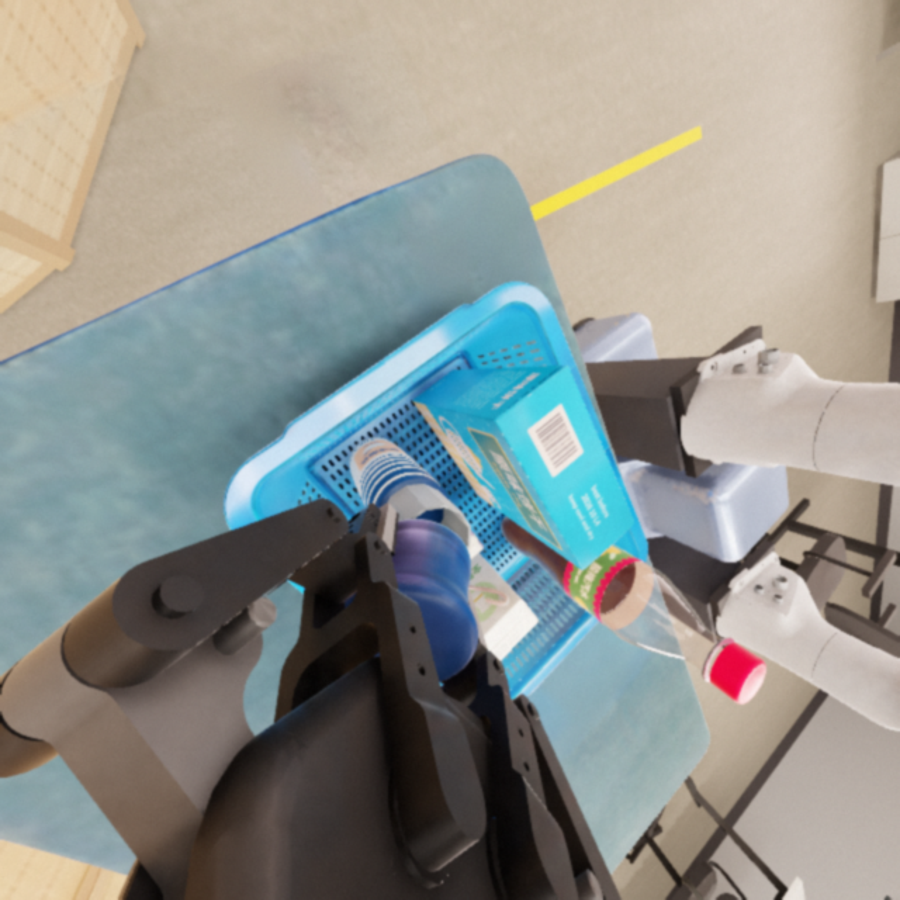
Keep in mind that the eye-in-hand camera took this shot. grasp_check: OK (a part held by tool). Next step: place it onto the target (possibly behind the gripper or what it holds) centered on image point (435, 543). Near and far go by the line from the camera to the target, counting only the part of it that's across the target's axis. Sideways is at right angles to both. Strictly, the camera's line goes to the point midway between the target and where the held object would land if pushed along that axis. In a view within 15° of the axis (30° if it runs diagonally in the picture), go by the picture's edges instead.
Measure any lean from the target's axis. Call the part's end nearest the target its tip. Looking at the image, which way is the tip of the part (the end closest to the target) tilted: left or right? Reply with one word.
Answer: right

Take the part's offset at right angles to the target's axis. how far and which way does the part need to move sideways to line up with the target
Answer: 11 mm right

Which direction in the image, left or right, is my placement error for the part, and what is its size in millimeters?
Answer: Left, 11 mm

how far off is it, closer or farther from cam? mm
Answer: closer, 6 mm
